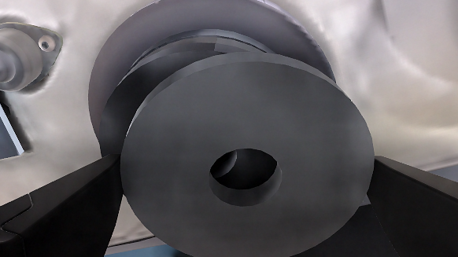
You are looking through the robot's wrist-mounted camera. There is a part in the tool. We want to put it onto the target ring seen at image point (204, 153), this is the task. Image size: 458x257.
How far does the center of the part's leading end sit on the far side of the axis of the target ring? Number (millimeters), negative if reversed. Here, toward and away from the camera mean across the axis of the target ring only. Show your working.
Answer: Leading end at (242, 162), target ring at (204, 153)
Gap along the axis ≈ 6.9 mm
Pushed straight on, it lands at (242, 150)
Its miss has a component of 6.8 px towards the camera
Scale that way ≈ 2.44 px/mm
Offset = 6.8 / 2.44 = 2.8 mm
Final answer: -2.8
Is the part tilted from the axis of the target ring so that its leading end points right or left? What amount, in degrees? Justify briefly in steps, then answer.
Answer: Leading end at (242, 162)
10 mm back along its center line: (245, 184)
If it were straight, that would be at (242, 184)
The difference has a component of 3.1 px right
At about 3.48 px/mm, that's 3.1 / 3.48 = 0.9 mm
Its rear end leans asin(0.9 / 10) = 5° that way, so its leading end points left
Final answer: left, 5 degrees
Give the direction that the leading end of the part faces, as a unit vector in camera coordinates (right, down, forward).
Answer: [0.02, -0.43, 0.90]
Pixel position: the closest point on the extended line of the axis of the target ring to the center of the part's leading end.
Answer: (202, 166)
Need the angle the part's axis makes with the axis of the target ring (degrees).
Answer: 5 degrees
